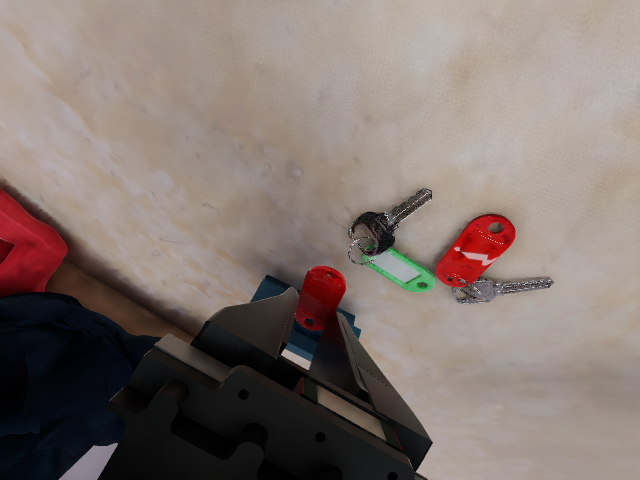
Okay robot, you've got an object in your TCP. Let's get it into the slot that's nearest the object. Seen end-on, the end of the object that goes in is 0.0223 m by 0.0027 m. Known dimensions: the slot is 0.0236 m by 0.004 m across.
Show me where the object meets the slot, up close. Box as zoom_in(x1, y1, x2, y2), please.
zoom_in(250, 280, 370, 400)
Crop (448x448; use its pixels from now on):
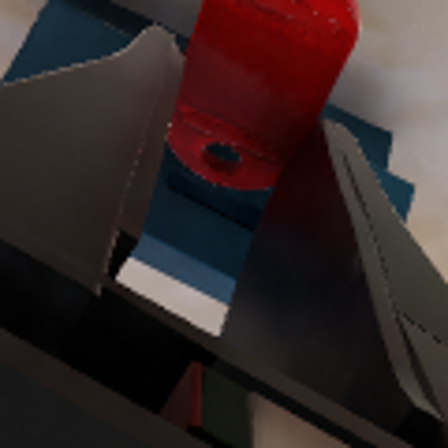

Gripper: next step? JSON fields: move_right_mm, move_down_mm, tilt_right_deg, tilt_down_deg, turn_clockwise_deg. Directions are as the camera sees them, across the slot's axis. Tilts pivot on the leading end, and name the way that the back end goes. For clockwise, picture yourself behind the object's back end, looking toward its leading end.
{"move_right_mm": 5.7, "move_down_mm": 2.3, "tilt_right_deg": 1, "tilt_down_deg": 21, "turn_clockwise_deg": 0}
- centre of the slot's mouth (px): [230, 207]
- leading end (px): [213, 176]
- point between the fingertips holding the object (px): [203, 160]
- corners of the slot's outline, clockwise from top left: [173, 164], [296, 228], [288, 250], [163, 185]
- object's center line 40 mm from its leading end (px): [285, 5]
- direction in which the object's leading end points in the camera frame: [-0.27, 0.77, 0.58]
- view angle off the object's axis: 37.8°
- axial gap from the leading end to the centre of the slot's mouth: 9.4 mm
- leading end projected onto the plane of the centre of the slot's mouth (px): [198, 190]
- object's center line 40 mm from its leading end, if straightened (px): [297, 100]
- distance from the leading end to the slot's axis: 6.1 mm
